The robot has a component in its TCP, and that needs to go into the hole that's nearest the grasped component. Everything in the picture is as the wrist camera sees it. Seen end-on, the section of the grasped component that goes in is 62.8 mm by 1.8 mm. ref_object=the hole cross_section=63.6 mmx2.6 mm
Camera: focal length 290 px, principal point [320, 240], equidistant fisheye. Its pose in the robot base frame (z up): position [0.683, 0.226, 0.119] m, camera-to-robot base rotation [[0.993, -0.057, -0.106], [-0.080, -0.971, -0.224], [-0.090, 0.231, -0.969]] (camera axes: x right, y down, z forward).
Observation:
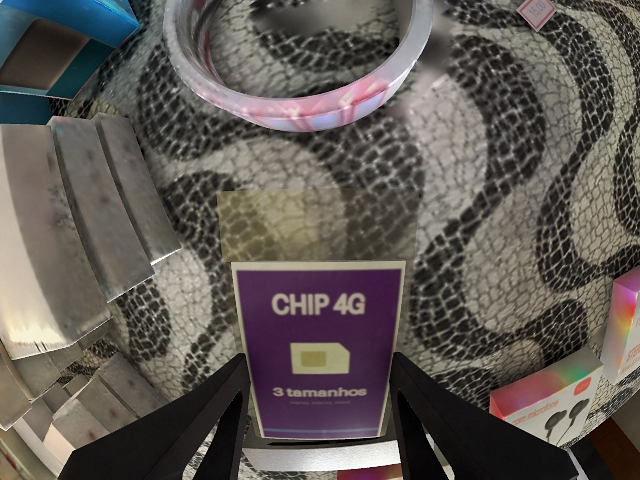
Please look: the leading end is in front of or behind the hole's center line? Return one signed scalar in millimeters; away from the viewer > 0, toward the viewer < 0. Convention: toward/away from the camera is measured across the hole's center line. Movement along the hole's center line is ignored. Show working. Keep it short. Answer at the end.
Leading end at [320, 438], hole at [321, 442]
Gap along the axis ≈ 15.3 mm
Pushed straight in, it lands at [327, 454]
Its miss has a component of 13.2 px toward the viewer
Scale that way ≈ 1.4 px/mm
Offset = 13.2 / 1.4 = 9.4 mm
Answer: -9.4
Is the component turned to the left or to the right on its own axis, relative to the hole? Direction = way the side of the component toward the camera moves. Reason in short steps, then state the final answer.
Across its leading end, its midline runs from [259, 435] to [381, 435]
Matched to the hole, that would run from [260, 431] to [382, 439]
So it's rolled about 5° to the right
Answer: Right
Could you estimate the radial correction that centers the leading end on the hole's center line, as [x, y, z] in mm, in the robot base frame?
[-3.6, -0.5, -8.7]
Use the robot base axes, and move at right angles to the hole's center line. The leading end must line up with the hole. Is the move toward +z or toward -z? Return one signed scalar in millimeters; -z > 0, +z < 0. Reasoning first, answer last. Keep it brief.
Move to the right ≈ -0.2 mm, along [0.92, 0.14, -0.36]
Move away from the viewer ≈ 9.5 mm, along [-0.36, -0.05, -0.93]
z: -0.2 × -0.36 + 9.5 × -0.93 = -8.8 mm
Answer: +8.8
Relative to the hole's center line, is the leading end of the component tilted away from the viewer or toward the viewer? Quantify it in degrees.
7° away
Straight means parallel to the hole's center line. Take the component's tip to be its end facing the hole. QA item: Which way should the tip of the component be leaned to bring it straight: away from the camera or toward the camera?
The tip should be leaned 7° toward the camera.
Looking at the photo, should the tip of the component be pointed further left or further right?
It should be pointed further right.
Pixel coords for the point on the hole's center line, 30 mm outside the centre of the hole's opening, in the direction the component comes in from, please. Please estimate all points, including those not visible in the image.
[307, 407]
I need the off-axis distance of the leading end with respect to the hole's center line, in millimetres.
9.5
